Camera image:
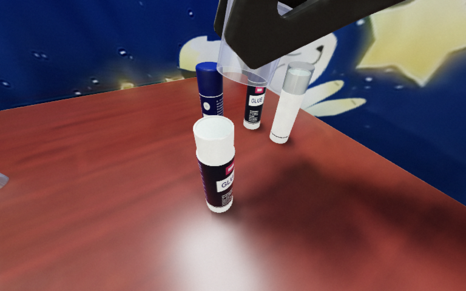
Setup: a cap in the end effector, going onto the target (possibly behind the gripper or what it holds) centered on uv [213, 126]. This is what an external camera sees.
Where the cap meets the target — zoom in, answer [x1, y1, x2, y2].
[160, 10, 320, 170]
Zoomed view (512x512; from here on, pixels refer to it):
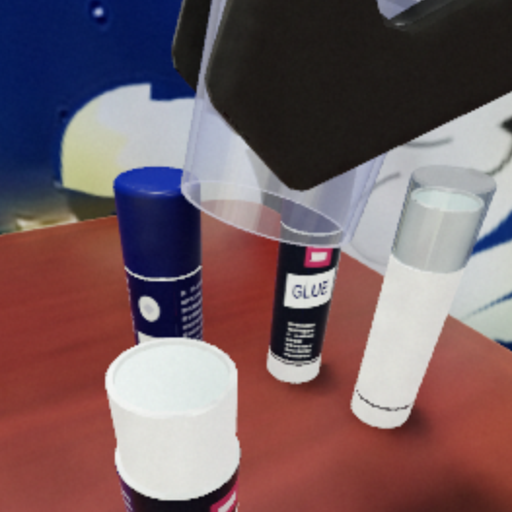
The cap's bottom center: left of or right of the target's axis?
Right
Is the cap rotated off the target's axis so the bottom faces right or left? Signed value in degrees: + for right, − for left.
-13
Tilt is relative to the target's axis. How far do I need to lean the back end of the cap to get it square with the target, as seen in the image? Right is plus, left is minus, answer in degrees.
-13°
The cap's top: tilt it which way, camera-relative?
Toward the camera.
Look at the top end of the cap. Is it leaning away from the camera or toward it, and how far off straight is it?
Away from the camera, 5 degrees
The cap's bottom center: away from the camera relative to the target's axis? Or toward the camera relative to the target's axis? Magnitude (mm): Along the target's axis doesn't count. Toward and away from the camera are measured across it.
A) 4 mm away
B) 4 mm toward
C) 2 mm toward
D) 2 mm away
A
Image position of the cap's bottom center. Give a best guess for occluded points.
(267, 211)
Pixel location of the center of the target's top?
(172, 373)
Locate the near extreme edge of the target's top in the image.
(167, 417)
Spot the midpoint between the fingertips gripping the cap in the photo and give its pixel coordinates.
(223, 124)
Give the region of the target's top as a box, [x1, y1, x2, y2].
[105, 336, 237, 417]
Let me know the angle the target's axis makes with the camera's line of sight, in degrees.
53°
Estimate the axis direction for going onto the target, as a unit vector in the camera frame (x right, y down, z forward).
[-0.03, 0.71, 0.70]
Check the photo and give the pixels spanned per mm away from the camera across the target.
3.6
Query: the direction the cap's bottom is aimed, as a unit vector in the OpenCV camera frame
[-0.25, 0.75, 0.62]
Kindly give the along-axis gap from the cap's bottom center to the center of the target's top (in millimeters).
25 mm
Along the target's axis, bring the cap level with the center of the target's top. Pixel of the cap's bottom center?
(256, 358)
